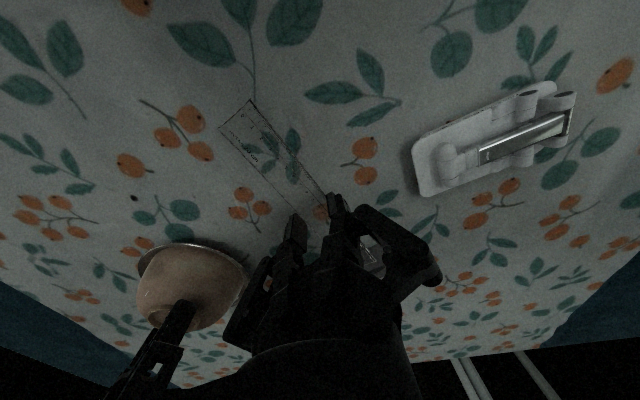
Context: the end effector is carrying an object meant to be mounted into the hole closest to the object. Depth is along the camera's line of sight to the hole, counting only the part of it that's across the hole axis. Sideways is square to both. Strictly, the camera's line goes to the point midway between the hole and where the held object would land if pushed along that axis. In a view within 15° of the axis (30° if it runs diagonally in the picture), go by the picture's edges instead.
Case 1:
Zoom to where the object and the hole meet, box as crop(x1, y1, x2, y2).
crop(290, 200, 400, 310)
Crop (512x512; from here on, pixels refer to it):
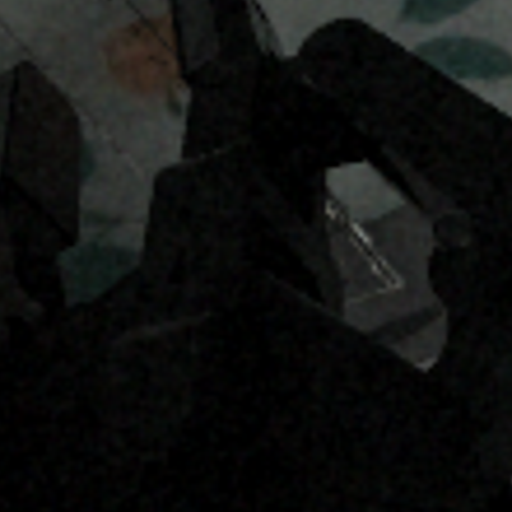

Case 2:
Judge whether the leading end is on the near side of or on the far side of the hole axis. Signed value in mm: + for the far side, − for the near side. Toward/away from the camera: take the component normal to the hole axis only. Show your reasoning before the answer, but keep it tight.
Leading end at (341, 306), hole at (371, 341)
Gap along the axis ≈ 1.3 mm
Pushed straight in, it lands at (344, 308)
Its miss has a component of 42.8 px to the far side
Scale that way ≈ 3.2 px/mm
Offset = 42.8 / 3.2 = 13.4 mm
So: +13.4

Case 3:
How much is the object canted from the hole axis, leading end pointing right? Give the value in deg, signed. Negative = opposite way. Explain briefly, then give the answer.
Leading end at (341, 306)
50 mm back along its center line: (249, 199)
If it were straight, that would be at (250, 196)
The difference has a component of 2.9 px left
At about 4.08 px/mm, that's 2.9 / 4.08 = 0.7 mm
Its rear end leans asin(0.7 / 50) = 1° that way, so its leading end points right
So: +1

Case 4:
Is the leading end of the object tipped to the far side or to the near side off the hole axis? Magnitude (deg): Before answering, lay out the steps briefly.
Leading end at (341, 306)
50 mm back along its center line: (249, 199)
If it were straight, that would be at (250, 196)
The difference has a component of 1.9 px to the near side
At about 2.77 px/mm, that's 1.9 / 2.77 = 0.7 mm
Its rear end leans asin(0.7 / 50) = 1° that way, so its leading end points to the far side
So: Far side, 1 degree

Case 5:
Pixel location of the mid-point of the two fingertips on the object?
(121, 63)
